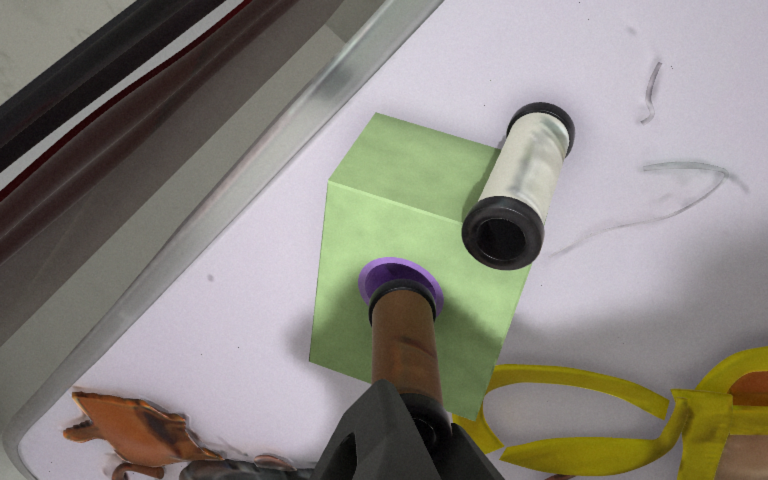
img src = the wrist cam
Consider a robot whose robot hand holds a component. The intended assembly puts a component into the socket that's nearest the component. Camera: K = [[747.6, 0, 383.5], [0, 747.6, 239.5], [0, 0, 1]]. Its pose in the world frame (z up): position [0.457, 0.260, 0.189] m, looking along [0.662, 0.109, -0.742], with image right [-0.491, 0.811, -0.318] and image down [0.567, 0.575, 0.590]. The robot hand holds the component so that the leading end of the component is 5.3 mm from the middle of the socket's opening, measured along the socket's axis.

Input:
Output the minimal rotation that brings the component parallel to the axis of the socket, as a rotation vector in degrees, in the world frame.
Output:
[9, 22, 0]

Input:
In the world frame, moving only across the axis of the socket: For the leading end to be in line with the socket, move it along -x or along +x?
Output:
+x

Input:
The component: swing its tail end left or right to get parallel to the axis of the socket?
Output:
left

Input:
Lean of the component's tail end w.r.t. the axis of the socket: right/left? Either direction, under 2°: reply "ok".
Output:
right

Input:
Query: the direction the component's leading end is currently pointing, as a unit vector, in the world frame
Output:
[0.37, -0.15, -0.92]

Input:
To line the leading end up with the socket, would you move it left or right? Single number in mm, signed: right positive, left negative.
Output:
-2.1

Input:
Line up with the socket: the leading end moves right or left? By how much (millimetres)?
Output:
left, 2.1 mm

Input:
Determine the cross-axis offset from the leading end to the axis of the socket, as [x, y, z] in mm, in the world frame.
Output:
[0.9, -1.9, 0.0]

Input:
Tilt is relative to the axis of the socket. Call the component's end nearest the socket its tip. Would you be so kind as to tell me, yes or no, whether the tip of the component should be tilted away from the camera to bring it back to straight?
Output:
No

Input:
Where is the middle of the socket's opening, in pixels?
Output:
(400, 292)

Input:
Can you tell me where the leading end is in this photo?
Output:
(401, 307)

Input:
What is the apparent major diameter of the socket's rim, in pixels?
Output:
75 px

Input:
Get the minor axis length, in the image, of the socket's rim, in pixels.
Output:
53 px

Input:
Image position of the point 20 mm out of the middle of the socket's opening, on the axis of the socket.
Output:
(377, 341)

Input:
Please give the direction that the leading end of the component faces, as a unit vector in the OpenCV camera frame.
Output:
[-0.01, -0.42, 0.91]

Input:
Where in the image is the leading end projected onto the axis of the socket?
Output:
(394, 304)

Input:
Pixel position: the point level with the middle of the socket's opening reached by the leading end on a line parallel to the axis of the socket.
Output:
(407, 294)
